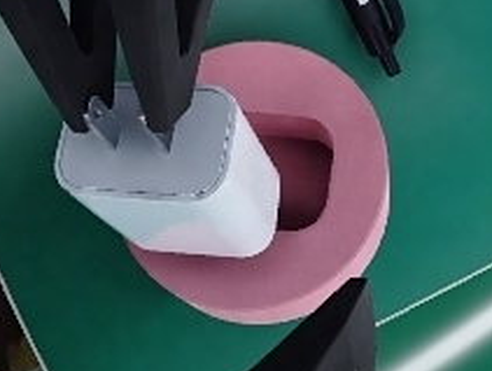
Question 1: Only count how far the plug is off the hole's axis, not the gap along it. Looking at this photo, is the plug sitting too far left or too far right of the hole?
It's sitting too far left.
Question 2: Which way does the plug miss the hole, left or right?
left
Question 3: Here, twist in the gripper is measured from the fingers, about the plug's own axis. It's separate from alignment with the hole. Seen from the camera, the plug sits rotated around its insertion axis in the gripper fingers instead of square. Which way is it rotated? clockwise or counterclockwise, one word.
counterclockwise
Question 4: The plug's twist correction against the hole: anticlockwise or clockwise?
The twist correction is clockwise.
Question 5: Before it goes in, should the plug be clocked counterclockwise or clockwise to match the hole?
clockwise
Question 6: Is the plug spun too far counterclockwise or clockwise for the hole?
Counterclockwise
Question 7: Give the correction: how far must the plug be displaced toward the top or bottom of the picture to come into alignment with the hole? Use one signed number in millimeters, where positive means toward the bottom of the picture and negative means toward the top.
-12.5 mm
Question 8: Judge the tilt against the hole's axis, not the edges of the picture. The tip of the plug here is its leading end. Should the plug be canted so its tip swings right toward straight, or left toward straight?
Left
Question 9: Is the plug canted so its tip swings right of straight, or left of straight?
Right
